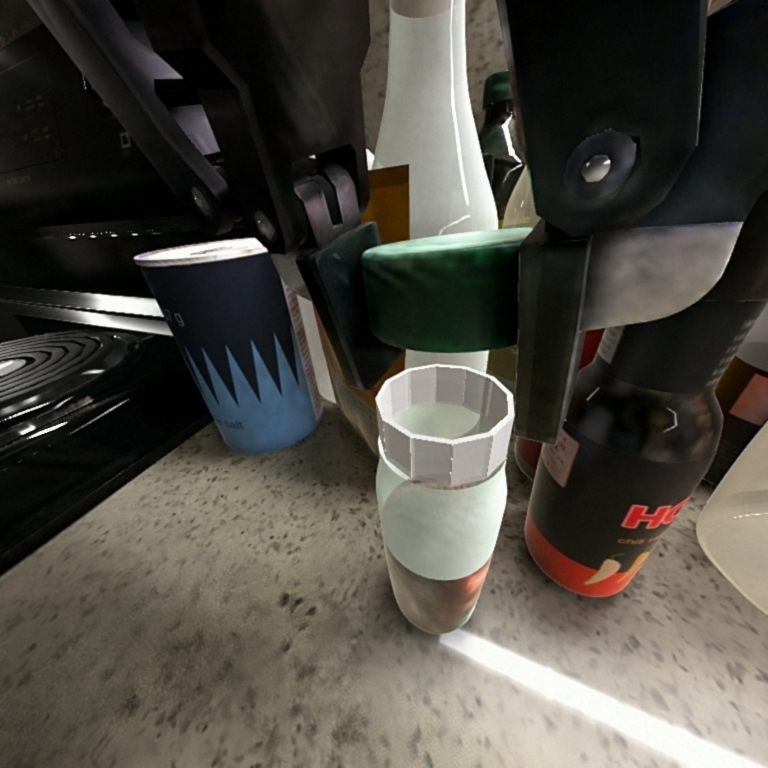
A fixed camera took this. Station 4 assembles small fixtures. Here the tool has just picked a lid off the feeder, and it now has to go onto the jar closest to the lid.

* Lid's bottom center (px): x=456, y=319
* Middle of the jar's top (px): x=442, y=396
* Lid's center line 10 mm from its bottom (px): x=456, y=275
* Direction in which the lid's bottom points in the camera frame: [0.12, 0.87, 0.48]
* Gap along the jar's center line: 20 mm
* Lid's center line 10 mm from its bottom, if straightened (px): x=458, y=275
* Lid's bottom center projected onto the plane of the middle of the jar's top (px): x=451, y=389
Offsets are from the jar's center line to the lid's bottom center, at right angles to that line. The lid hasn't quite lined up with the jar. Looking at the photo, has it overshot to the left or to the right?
It has overshot to the right.
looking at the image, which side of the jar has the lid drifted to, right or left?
right
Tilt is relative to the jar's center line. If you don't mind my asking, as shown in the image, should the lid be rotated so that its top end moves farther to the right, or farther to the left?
Its top end should move 4° farther to the right.
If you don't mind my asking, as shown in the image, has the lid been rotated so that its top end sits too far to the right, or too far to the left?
Its top end sits 4° too far to the left.
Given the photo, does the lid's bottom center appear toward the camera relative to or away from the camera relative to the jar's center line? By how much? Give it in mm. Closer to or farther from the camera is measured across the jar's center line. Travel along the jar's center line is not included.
4 mm away
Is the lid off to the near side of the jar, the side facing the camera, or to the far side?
far
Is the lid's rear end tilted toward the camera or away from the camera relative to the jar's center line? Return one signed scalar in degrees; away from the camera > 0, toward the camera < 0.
2
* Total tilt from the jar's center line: 4°
